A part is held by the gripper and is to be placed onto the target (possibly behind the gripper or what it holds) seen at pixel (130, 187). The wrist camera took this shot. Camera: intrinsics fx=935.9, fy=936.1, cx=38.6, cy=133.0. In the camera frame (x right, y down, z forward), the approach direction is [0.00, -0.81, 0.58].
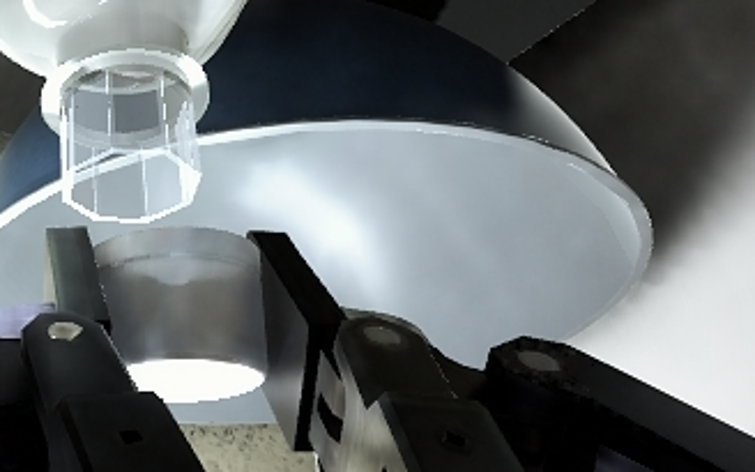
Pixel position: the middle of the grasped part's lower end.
(168, 260)

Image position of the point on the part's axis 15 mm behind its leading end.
(174, 344)

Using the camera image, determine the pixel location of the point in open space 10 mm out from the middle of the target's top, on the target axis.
(133, 235)

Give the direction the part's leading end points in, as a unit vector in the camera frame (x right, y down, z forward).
[0.00, -0.87, 0.49]

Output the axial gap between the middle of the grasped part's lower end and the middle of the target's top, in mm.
14.5 mm

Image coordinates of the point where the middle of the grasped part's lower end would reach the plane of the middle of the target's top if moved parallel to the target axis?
(162, 191)

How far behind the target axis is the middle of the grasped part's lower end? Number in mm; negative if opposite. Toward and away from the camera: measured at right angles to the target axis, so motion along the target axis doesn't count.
2.0

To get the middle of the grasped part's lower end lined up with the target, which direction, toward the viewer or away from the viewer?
toward

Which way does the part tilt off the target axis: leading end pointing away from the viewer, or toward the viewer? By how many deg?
toward, 6°

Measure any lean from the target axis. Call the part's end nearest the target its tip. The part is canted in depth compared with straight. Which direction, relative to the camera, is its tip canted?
Toward the camera

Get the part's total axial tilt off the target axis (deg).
6°
